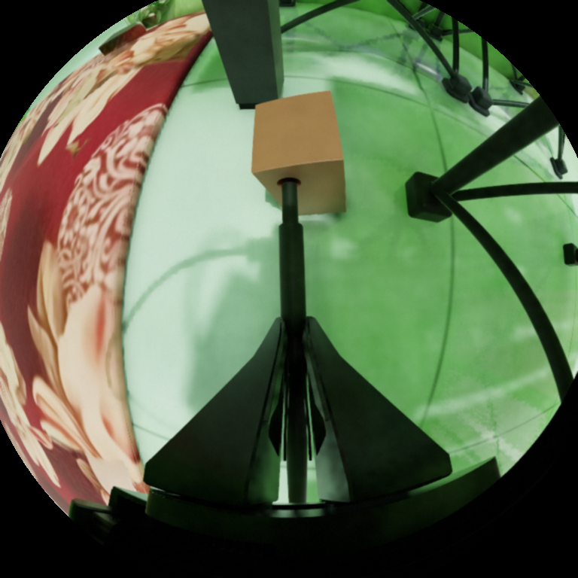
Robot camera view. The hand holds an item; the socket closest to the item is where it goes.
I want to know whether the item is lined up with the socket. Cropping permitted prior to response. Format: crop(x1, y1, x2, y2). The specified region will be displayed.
crop(230, 140, 350, 260)
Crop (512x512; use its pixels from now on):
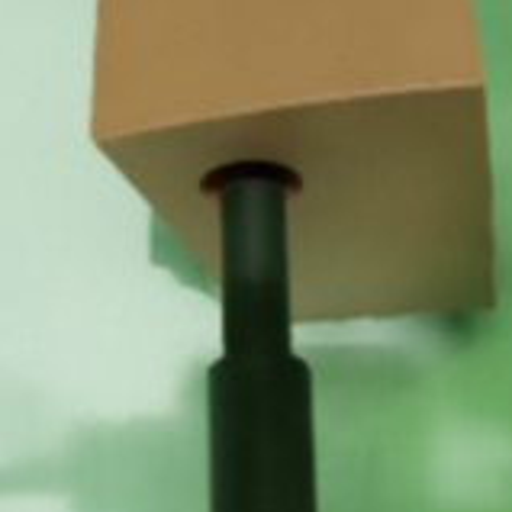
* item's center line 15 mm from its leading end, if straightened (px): (255, 306)
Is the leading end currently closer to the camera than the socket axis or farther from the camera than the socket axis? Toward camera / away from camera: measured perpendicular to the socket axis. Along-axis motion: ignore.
closer
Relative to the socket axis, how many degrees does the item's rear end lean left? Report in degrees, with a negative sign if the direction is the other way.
0
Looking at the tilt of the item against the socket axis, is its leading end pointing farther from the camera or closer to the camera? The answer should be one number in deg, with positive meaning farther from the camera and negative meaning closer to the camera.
2
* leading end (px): (252, 191)
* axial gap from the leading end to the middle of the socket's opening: 3.8 mm
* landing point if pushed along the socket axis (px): (251, 164)
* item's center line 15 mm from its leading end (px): (255, 304)
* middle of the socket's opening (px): (251, 185)
